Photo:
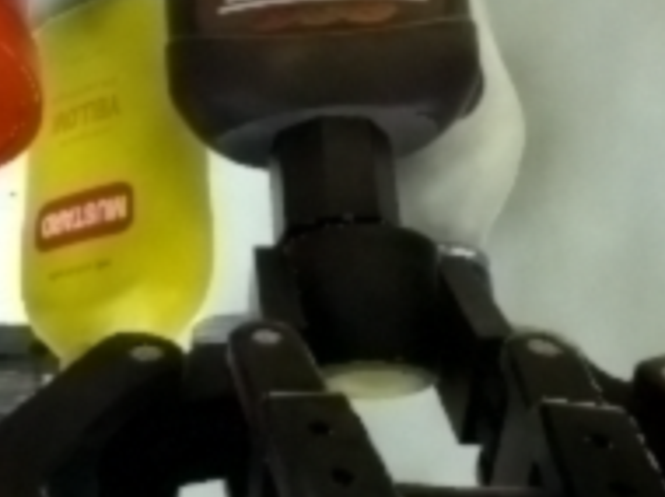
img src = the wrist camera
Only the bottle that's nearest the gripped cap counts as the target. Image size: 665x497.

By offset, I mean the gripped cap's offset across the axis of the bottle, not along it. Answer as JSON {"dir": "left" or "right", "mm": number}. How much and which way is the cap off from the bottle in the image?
{"dir": "right", "mm": 4.0}
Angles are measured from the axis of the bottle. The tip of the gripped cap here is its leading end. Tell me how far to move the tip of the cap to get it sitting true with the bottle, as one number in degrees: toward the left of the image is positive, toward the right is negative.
3°
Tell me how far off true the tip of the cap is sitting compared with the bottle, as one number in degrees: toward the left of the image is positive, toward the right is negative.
-3°
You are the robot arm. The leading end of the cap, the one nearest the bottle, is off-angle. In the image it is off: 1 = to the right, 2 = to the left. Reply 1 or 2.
1
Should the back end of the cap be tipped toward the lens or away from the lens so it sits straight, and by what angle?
Away from the lens, 4°
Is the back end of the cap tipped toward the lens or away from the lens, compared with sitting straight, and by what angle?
Toward the lens, 4°
